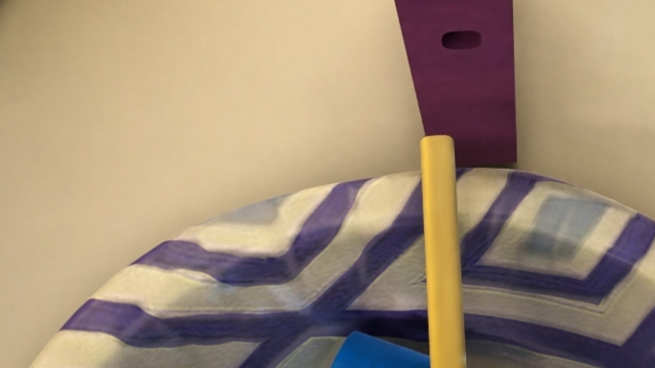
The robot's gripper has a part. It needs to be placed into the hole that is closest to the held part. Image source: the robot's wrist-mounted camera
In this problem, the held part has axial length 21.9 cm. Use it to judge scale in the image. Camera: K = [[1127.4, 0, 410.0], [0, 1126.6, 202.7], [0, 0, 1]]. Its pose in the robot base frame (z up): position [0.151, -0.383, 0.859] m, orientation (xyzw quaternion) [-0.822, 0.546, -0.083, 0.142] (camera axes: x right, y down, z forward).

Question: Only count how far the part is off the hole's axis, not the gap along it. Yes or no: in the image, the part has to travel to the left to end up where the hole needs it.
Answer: No

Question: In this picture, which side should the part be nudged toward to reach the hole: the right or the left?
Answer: It should be nudged toward the right.

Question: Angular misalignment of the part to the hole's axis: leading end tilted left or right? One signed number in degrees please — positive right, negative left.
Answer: -1
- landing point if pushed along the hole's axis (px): x=434, y=48

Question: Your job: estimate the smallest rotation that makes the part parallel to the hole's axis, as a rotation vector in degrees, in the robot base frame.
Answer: [0, 0, -1]

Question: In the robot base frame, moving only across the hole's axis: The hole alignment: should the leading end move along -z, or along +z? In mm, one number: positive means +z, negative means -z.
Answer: 2.5
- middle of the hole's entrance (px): x=461, y=40

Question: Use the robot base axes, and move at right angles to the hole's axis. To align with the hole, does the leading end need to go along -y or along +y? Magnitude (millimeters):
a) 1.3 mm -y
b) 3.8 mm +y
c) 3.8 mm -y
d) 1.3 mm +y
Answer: c

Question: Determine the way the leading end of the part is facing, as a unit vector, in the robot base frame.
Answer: [0.90, 0.43, 0.00]
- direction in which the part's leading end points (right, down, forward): [-0.04, -0.94, 0.33]
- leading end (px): x=437, y=141
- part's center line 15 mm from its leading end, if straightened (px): x=439, y=235

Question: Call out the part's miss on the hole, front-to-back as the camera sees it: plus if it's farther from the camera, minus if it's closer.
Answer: +2.4 mm

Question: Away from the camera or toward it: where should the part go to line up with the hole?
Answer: Toward it
